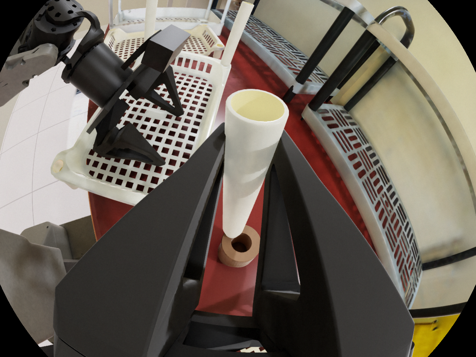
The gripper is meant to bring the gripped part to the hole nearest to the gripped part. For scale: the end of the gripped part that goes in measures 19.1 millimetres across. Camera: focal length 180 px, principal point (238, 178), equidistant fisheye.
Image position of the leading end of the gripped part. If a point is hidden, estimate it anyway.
(232, 231)

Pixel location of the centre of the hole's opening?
(241, 242)

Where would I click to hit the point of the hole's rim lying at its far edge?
(244, 233)

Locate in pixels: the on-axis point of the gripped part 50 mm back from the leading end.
(235, 213)

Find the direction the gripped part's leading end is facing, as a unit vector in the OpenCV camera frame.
[-0.08, 0.53, 0.85]

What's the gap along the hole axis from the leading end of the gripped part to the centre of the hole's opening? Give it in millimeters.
Hard to tell from this far: roughly 0 to 5 mm. A closer look would help.

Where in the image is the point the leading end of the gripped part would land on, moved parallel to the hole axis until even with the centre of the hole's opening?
(232, 231)

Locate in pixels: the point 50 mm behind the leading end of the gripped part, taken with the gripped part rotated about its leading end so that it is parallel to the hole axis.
(237, 208)

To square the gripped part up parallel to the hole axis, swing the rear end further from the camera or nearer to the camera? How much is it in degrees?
further, 5 degrees

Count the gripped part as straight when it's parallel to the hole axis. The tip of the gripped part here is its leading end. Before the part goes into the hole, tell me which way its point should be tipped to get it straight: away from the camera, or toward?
Toward

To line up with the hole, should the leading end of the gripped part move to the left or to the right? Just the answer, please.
right

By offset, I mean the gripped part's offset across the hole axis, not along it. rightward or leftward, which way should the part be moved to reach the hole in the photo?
rightward

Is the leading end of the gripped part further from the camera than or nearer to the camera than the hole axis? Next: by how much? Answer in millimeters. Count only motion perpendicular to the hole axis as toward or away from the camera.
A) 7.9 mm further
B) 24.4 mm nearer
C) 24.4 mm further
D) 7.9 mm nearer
A
